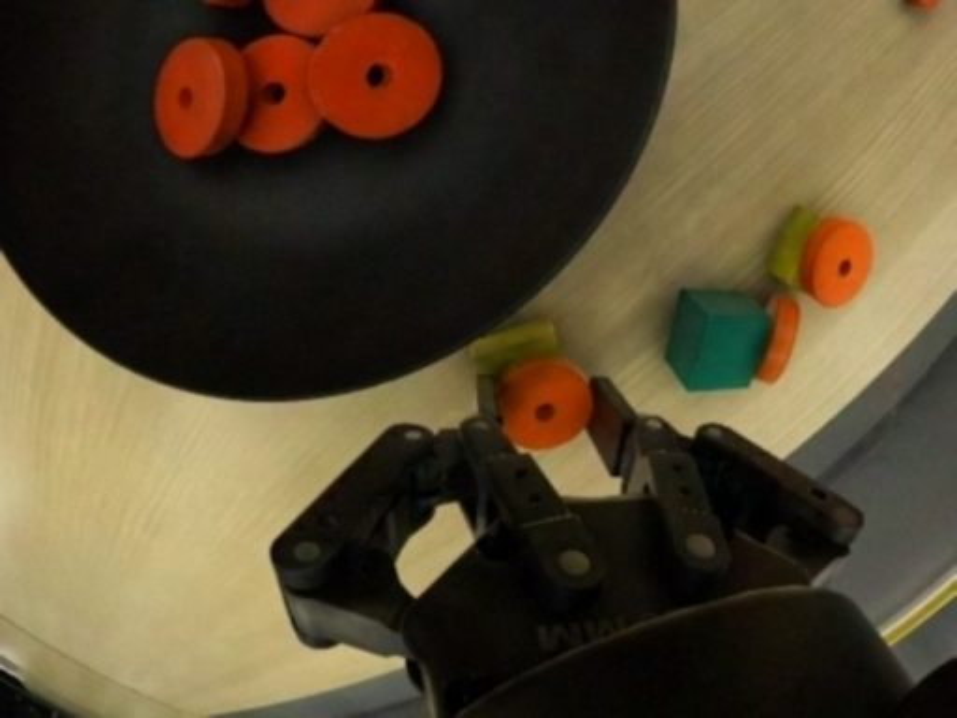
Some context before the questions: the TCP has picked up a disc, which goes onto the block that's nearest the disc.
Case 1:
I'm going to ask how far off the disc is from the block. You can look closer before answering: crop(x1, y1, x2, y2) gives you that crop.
crop(410, 250, 640, 480)
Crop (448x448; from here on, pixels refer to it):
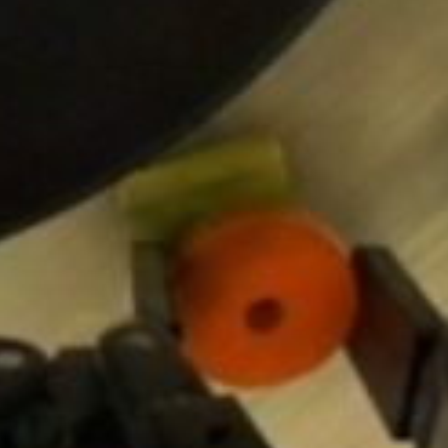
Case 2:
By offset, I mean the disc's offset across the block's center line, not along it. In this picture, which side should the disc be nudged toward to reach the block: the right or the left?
It should be nudged toward the left.
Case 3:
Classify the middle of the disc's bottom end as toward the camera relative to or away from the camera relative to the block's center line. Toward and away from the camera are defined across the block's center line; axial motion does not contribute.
away
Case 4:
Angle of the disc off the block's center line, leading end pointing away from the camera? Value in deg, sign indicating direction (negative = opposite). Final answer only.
5
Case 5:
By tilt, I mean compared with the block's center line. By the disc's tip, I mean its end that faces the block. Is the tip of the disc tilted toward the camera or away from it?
away
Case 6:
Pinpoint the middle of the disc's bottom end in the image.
(255, 284)
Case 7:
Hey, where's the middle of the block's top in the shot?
(223, 245)
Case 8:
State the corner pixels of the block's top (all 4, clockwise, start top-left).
(119, 208), (283, 155), (317, 278), (168, 325)
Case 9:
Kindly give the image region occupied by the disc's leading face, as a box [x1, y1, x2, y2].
[161, 200, 346, 359]
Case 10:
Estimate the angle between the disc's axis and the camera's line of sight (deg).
34 degrees
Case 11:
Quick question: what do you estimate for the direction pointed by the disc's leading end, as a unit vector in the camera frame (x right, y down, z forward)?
[-0.04, -0.47, 0.88]
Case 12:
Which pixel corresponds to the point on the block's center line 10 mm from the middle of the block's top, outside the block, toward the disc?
(231, 276)
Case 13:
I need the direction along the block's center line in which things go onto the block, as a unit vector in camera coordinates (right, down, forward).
[-0.07, -0.54, 0.84]
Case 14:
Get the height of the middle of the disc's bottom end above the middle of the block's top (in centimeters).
0.4 cm
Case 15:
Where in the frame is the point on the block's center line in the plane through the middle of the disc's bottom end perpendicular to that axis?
(226, 256)
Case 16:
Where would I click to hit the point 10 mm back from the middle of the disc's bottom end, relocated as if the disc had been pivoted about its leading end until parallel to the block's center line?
(264, 317)
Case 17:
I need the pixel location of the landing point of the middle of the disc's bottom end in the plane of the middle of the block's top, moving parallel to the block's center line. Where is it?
(251, 273)
